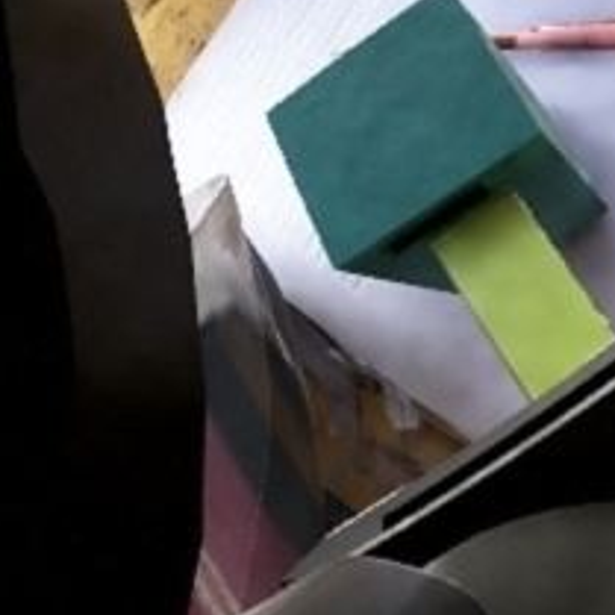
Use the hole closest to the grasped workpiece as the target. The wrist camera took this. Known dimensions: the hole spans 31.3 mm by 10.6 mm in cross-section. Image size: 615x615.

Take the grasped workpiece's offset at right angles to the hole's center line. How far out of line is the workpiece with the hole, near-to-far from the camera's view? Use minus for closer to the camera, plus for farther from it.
+4.2 mm
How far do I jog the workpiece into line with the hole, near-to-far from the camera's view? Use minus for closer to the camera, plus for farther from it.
-4.2 mm
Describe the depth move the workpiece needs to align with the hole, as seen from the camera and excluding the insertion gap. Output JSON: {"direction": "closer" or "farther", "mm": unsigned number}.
{"direction": "closer", "mm": 4.2}
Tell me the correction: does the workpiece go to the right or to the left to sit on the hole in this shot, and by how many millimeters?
To the left, 8.6 millimeters
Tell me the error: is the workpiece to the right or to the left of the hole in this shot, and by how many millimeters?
To the right, 8.6 millimeters
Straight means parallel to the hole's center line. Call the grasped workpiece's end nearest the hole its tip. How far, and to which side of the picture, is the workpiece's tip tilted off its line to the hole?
3° to the left
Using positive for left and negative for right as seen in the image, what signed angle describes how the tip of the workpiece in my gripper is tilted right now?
3°
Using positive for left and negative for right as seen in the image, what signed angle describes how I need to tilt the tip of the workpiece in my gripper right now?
-3°
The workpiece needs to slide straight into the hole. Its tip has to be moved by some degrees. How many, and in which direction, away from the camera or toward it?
6 degrees, toward the camera.
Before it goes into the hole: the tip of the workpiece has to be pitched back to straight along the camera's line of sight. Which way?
Toward the lens
